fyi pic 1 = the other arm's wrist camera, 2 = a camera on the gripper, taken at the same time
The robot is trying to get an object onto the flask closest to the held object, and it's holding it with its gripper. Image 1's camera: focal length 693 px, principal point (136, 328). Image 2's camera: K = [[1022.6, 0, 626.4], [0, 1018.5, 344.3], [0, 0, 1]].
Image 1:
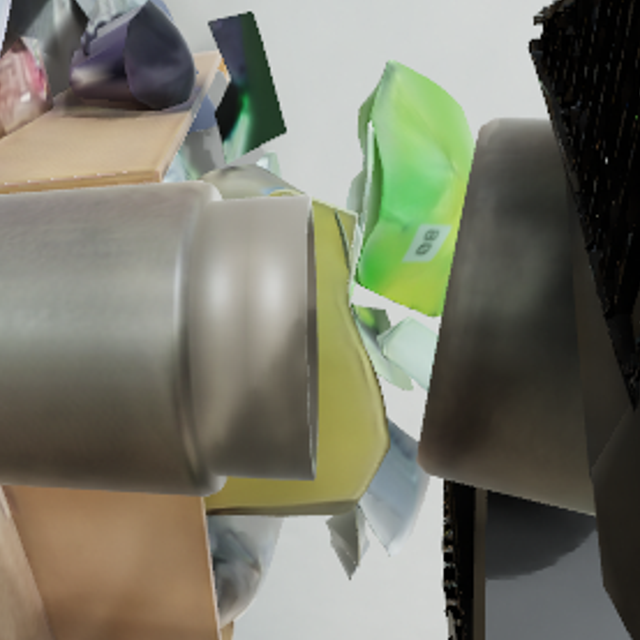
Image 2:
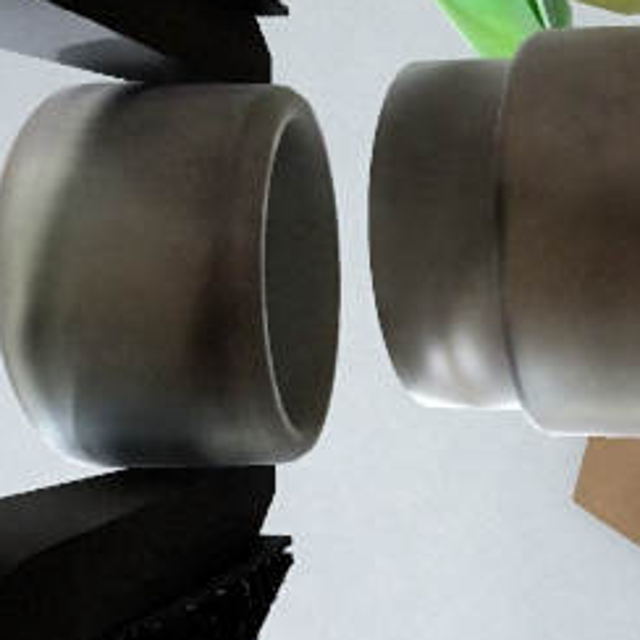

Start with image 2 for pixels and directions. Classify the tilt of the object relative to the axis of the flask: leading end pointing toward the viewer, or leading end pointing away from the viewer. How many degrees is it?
Away, 13°
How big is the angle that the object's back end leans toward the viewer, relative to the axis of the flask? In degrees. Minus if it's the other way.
13
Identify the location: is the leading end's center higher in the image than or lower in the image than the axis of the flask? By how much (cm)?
Lower, 0.61 cm
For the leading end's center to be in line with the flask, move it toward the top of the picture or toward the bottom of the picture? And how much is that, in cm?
Up, 0.61 cm
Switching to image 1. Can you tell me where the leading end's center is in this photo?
(448, 298)
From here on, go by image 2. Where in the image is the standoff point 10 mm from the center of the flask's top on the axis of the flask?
(372, 238)
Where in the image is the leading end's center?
(306, 276)
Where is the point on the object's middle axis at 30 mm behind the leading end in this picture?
(118, 275)
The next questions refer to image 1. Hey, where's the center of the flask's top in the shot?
(313, 340)
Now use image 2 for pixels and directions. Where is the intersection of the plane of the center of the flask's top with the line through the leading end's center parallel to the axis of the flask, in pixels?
(441, 274)
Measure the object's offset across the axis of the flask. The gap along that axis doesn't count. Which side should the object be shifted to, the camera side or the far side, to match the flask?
The camera side, 4.1 mm.
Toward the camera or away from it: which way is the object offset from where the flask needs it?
Away
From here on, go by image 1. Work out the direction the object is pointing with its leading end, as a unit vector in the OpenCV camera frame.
[-0.90, -0.17, 0.41]
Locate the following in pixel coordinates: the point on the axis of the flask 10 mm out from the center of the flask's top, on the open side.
(369, 339)
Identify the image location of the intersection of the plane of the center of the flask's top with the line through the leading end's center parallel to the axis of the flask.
(312, 302)
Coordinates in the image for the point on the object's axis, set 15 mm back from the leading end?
(544, 312)
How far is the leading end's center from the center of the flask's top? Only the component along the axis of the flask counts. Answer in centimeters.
2.33 cm
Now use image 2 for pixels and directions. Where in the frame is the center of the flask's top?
(432, 237)
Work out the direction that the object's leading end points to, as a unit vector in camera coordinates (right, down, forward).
[1.00, 0.00, 0.09]
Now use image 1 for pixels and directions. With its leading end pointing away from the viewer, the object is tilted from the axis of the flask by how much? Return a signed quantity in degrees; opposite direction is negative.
8
